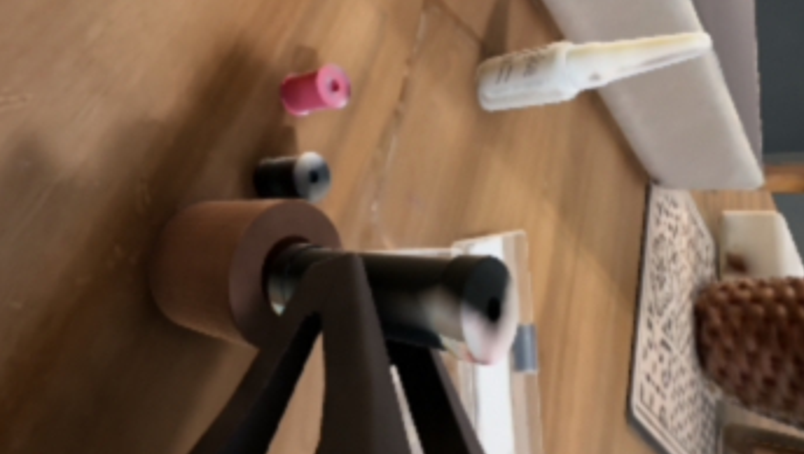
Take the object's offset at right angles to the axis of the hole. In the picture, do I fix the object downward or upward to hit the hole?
Fix it upward in the picture.
